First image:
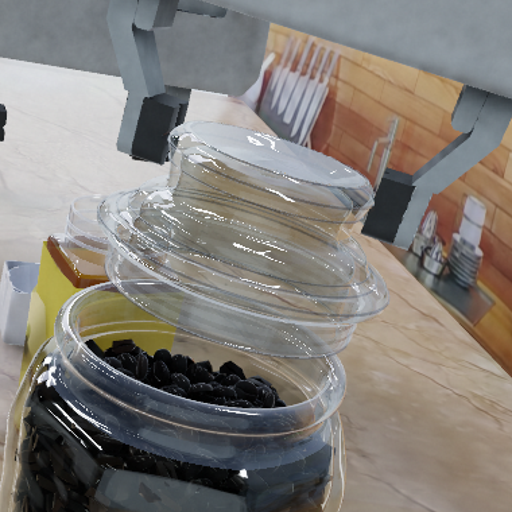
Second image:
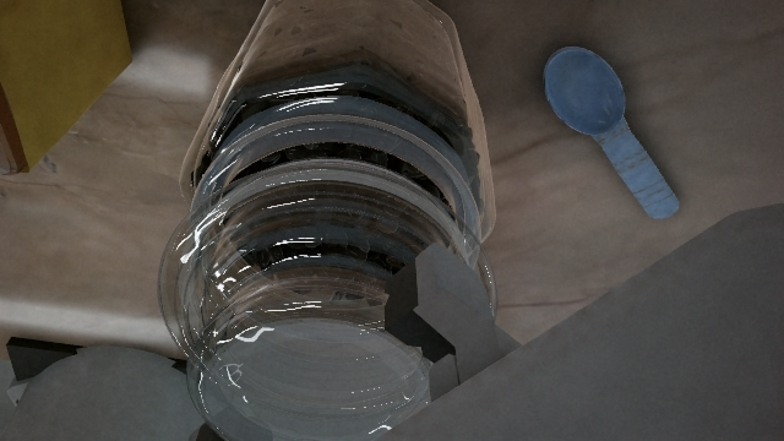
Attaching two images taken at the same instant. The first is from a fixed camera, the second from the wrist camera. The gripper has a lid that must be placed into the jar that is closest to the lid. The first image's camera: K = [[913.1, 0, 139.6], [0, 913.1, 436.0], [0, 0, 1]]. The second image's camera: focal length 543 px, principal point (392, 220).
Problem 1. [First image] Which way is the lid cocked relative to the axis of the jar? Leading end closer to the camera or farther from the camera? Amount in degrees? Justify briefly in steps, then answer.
Leading end at (226, 300)
30 mm back along its center line: (257, 209)
If it were straight, that would be at (251, 208)
The difference has a component of 1.4 px farther from the camera
At about 0.93 px/mm, that's 1.4 / 0.93 = 1.5 mm
Its back end leans asin(1.5 / 30) = 3° that way, so its leading end points closer to the camera
Answer: 3° closer

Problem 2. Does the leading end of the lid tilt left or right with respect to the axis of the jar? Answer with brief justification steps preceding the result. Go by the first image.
Leading end at (226, 300)
30 mm back along its center line: (257, 209)
If it were straight, that would be at (251, 208)
The difference has a component of 6.3 px right
At about 3.33 px/mm, that's 6.3 / 3.33 = 1.9 mm
Its back end leans asin(1.9 / 30) = 4° that way, so its leading end points left
Answer: left

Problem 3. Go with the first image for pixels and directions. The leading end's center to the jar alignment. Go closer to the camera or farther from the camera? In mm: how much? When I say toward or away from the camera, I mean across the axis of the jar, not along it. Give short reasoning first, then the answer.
The first image: leading end at (226, 300), jar at (204, 338)
The second image: leading end at (334, 273), jar at (336, 253)
Let g be the gap along the axis, d the offset away from the first image's camera, and s the offset to the right in the first image
s ≈ 3.8 mm
In the first image it looks 13.5 mm out along the axis: 0.91 g + 0.41 d = 13.5
In the second image it looks 0.0 mm across the axis (right is positive): -0.88 d + 0.48 s = 0.0
Solving: g = 13.9 mm, d = 2.1 mm
Answer: 2.1 mm closer
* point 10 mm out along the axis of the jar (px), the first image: (211, 310)
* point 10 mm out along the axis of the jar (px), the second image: (334, 274)
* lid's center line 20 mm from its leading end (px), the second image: (329, 319)
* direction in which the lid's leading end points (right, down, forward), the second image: [-0.01, -0.56, 0.83]
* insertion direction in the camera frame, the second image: [-0.01, -0.62, 0.78]
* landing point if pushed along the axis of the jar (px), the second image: (337, 243)
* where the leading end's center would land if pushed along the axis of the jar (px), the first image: (216, 339)
